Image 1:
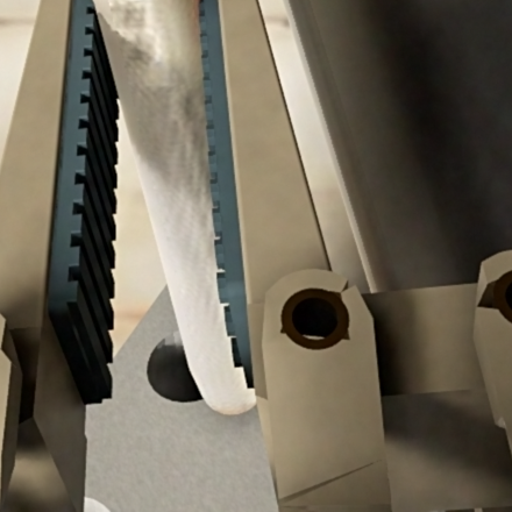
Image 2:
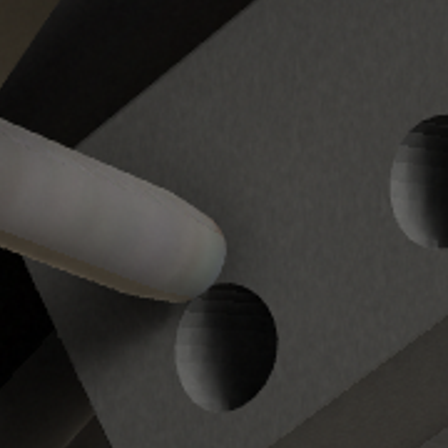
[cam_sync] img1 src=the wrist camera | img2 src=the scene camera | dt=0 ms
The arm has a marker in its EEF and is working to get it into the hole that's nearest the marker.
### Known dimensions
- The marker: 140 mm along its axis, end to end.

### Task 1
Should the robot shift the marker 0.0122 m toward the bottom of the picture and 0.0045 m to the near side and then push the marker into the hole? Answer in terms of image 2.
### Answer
Not yet. Tilt the marker's back end 8 degrees toward the bottom of the picture and 5 degrees to the far side, pivoting on its leading end. Then make that move, and push it straight in.
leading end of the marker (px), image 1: [232, 384]
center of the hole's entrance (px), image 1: [187, 364]
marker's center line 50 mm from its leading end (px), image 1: [194, 218]
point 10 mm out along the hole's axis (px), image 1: [181, 328]
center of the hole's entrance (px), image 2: [225, 348]
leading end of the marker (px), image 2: [190, 259]
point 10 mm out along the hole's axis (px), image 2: [183, 346]
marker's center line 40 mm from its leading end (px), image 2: [39, 202]
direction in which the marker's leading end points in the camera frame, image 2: [0.45, 0.16, 0.88]
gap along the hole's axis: 0.0038 m
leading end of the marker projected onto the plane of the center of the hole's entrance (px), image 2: [206, 261]
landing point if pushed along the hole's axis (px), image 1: [234, 398]
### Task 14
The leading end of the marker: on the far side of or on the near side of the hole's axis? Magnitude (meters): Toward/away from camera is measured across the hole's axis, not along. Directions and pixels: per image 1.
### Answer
near side, 0.0101 m
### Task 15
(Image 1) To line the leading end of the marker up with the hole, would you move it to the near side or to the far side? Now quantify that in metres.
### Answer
far side, 0.0101 m
